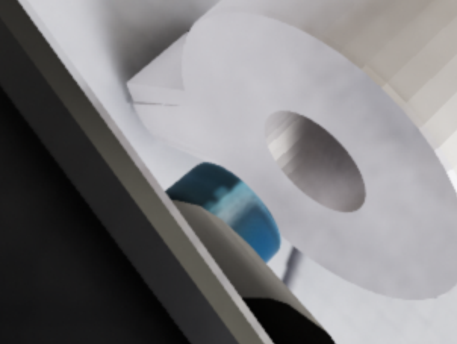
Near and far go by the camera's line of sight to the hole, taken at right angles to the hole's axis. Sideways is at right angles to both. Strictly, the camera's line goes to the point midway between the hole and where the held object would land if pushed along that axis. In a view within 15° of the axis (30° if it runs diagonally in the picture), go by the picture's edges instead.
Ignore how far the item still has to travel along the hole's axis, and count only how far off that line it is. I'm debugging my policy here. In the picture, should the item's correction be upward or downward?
Downward
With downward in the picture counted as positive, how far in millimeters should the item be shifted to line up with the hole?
+2 mm
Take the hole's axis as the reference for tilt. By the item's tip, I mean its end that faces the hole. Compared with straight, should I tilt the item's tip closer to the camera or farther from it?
Farther from the camera.
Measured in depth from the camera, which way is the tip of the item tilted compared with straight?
Toward the camera
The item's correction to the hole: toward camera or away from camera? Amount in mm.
Away from camera, 6 mm.
